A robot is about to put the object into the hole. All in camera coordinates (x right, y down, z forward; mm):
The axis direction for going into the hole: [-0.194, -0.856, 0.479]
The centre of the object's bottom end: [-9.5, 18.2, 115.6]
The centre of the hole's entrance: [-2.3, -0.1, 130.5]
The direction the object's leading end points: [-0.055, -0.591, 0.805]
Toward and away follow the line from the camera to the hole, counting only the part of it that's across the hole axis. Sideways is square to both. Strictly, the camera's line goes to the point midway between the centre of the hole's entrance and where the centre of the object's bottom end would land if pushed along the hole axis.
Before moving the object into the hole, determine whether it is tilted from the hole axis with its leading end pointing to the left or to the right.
Right
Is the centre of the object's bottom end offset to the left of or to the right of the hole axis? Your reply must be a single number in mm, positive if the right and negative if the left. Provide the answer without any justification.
-11.4
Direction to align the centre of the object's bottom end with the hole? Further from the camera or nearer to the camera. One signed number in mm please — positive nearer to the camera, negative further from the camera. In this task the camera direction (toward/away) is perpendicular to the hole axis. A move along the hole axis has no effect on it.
-4.5
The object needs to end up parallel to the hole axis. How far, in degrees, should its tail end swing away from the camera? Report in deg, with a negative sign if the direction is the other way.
25
